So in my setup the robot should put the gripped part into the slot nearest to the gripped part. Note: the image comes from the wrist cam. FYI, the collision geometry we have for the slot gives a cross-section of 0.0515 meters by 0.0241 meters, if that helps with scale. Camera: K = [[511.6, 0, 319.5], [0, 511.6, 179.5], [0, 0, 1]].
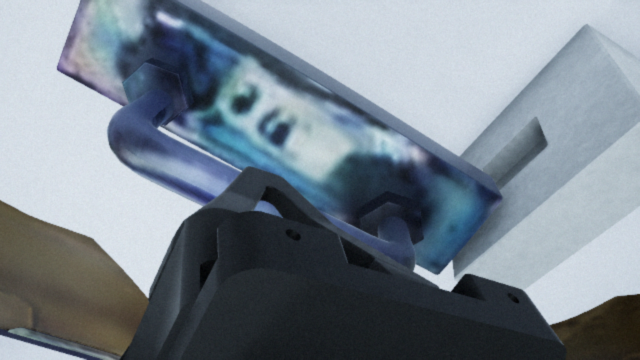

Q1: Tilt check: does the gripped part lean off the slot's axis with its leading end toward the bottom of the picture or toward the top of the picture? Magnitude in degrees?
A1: 1.4 degrees down
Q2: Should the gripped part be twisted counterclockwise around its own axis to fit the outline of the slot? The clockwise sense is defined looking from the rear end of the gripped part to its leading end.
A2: No
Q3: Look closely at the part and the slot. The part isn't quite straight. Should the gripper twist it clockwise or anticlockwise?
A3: clockwise
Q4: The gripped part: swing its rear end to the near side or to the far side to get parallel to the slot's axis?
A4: Near side
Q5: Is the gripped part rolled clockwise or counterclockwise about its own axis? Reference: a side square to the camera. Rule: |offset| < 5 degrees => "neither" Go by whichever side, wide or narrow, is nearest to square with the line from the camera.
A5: Clockwise
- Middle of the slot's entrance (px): (502, 167)
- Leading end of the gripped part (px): (467, 227)
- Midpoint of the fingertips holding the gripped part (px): (252, 196)
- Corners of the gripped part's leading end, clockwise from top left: (493, 177), (505, 198), (440, 277), (434, 252)
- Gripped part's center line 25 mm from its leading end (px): (422, 202)
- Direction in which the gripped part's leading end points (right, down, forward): [0.87, 0.47, 0.14]
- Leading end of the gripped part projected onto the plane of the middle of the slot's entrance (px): (471, 230)
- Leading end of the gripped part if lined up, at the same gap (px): (497, 165)
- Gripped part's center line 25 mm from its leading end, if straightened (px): (423, 205)
